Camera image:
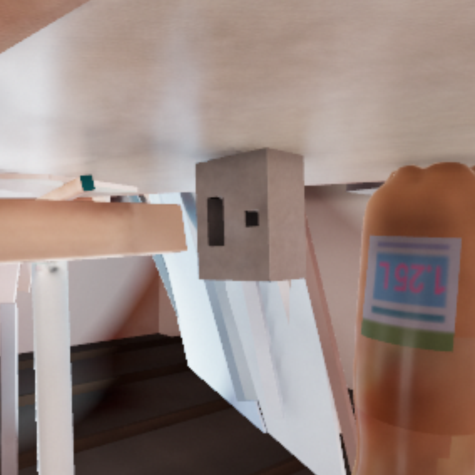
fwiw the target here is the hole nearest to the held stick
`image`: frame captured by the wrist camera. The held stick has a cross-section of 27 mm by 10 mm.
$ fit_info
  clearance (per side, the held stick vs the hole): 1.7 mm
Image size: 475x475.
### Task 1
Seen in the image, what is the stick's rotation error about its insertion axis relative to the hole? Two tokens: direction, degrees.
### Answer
anticlockwise 7
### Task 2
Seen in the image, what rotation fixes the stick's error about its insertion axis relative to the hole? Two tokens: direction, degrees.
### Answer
clockwise 7
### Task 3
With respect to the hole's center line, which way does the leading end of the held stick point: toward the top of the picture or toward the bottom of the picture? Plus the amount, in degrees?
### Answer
up, 1 degree
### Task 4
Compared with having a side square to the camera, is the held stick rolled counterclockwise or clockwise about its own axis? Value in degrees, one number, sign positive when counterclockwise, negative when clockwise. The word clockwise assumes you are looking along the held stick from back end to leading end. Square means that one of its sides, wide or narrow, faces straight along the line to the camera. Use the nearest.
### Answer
10
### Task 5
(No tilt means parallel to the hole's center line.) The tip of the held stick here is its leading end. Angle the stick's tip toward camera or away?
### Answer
toward
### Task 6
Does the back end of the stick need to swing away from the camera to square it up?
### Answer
Yes
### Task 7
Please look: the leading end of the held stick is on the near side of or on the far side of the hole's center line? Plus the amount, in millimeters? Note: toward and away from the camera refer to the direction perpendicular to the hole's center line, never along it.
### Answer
near side, 1 mm
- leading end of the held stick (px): x=177, y=228
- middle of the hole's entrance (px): x=215, y=221
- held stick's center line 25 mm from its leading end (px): x=147, y=229
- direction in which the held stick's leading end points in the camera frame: [0.71, -0.07, 0.70]
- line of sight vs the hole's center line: 42 degrees
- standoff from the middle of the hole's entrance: 32 mm
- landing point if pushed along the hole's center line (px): x=216, y=229
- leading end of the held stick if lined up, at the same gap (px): x=177, y=220
